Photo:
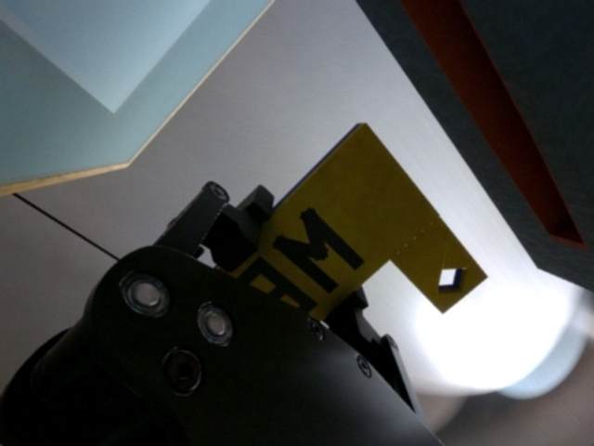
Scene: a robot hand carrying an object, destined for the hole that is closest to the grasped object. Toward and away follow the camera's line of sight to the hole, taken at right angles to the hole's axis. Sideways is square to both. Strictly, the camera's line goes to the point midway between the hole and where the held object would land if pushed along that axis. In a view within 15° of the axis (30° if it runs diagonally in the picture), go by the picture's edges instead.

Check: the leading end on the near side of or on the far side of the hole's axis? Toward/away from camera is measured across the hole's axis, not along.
Far side
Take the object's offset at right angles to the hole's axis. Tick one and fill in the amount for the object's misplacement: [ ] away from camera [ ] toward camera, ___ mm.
Away from camera, 35 mm
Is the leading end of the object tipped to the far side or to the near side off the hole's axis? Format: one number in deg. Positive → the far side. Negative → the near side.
-4
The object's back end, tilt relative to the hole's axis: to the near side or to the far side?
Far side
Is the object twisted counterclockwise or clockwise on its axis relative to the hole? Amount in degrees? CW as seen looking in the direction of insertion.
1 degree counterclockwise
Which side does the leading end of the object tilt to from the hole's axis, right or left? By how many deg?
3 degrees right
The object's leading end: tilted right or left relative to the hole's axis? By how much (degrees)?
3 degrees right
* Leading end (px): (430, 207)
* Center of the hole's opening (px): (502, 130)
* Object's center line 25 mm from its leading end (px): (379, 253)
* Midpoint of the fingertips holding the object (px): (298, 252)
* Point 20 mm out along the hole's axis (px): (443, 189)
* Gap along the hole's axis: 15 mm
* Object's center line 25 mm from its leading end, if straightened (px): (382, 256)
